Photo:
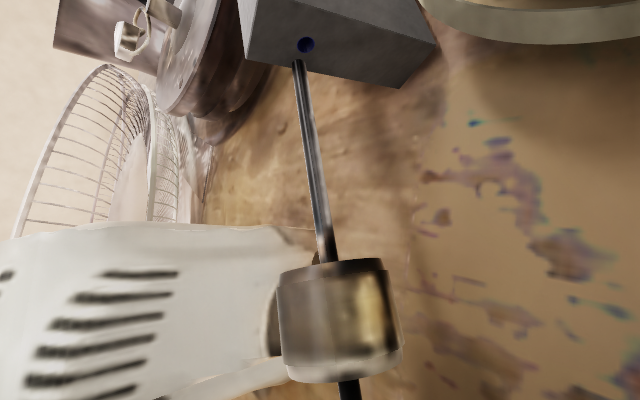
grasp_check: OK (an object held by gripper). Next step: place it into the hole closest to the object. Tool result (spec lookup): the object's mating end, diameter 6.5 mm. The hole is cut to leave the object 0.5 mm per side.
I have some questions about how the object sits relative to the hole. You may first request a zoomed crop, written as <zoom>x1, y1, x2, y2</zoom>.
<zoom>250, 10, 350, 110</zoom>
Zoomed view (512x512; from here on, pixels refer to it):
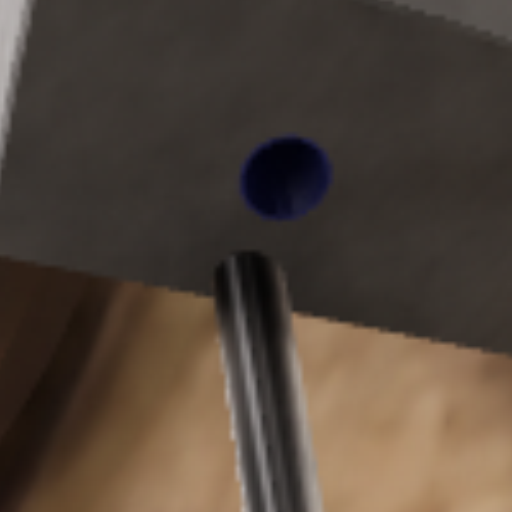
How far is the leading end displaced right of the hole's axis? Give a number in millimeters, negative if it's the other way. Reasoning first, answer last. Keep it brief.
Leading end at (246, 274), hole at (285, 179)
Gap along the axis ≈ 5.4 mm
Pushed straight in, it lands at (236, 230)
Its miss has a component of 59.3 px left
Scale that way ≈ 11.29 px/mm
Offset = 59.3 / 11.29 = 5.3 mm
Answer: -5.3
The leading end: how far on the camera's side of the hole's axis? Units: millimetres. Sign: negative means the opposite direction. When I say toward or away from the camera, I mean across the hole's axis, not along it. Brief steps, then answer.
Leading end at (246, 274), hole at (285, 179)
Gap along the axis ≈ 5.4 mm
Pushed straight in, it lands at (236, 230)
Its miss has a component of 36.2 px away from the camera
Scale that way ≈ 9.8 px/mm
Offset = 36.2 / 9.8 = 3.7 mm
Answer: -3.7
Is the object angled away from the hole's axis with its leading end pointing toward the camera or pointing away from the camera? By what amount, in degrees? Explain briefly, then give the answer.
If it were straight, the object would be seen about 42° from end-on
It's seen about 44° from end-on
Its tail end leans 44 - 42 = 2° away from the camera, so its leading end points toward the camera
Answer: Toward, 2 degrees
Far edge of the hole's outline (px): (293, 216)
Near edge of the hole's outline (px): (277, 140)
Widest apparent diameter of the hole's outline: 88 px
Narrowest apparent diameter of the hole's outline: 76 px
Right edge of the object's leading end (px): (283, 266)
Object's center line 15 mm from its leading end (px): (268, 409)
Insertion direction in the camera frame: [-0.20, -0.92, 0.35]
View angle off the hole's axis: 40 degrees
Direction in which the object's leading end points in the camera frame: [-0.15, -0.93, 0.33]
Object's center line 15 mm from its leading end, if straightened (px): (276, 404)
